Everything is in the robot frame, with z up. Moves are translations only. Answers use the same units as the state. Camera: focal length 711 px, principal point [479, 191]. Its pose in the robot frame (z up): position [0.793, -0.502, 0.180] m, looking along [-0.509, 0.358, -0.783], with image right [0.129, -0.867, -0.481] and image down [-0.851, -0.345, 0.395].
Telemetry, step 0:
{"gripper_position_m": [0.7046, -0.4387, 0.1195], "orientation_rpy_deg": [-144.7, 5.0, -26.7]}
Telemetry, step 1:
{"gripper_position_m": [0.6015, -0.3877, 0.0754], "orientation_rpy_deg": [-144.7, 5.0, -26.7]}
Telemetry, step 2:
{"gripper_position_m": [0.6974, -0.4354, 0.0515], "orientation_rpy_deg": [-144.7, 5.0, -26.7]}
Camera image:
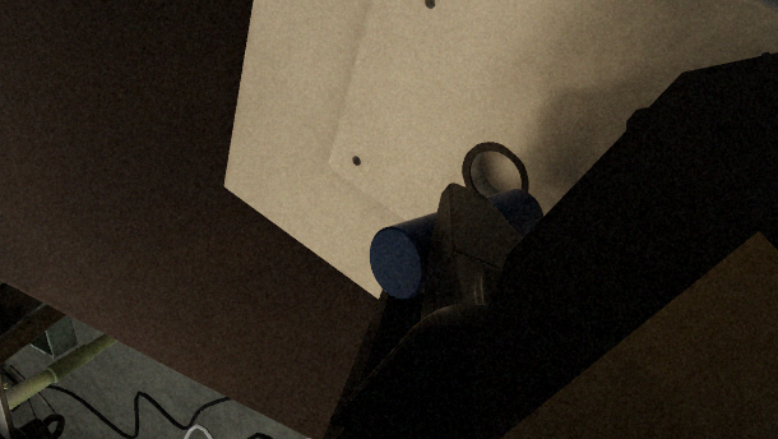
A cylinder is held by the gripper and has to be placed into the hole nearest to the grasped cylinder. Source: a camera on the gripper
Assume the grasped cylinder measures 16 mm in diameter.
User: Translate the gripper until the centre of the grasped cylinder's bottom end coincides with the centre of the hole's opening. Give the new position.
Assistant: [0.6983, -0.4210, 0.0388]
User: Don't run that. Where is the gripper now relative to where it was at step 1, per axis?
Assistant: [0.0959, -0.0477, -0.0239]
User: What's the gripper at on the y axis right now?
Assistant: -0.4354
